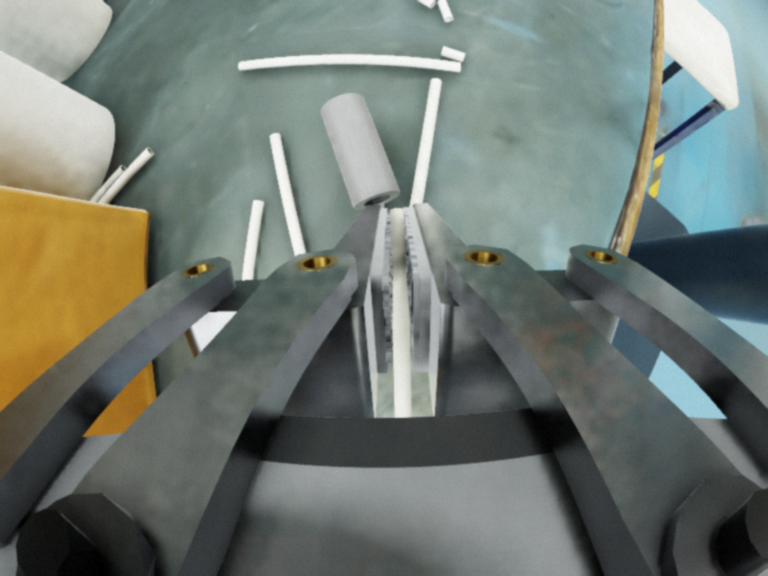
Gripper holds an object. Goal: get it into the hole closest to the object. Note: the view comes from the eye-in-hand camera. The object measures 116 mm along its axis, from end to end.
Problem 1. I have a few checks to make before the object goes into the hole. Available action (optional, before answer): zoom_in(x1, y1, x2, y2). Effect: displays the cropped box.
zoom_in(290, 130, 470, 310)
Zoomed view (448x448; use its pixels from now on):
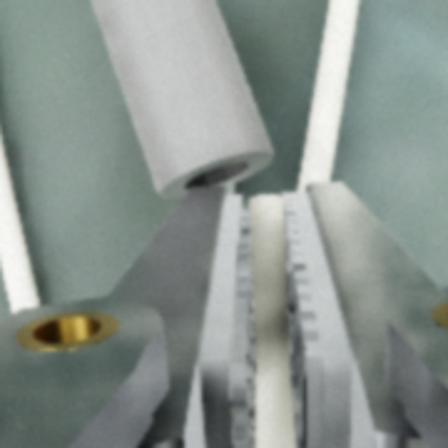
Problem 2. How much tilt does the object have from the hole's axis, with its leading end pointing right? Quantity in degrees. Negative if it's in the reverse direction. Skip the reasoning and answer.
17
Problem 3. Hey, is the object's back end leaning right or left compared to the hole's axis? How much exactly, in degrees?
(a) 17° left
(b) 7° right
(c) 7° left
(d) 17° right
a
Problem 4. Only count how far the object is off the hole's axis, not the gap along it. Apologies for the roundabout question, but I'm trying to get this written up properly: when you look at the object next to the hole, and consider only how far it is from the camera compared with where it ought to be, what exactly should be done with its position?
Move it farther from the camera
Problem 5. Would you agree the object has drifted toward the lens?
Yes
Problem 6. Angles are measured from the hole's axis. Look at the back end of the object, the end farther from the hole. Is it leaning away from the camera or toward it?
Toward it
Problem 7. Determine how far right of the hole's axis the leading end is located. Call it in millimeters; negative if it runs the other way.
5.3
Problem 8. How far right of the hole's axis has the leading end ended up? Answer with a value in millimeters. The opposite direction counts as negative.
5.3
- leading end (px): [266, 201]
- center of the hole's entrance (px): [217, 176]
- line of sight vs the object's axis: 70°
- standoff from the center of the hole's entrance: 6.9 mm
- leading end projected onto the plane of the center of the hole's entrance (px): [249, 153]
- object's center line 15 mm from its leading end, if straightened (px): [304, 307]
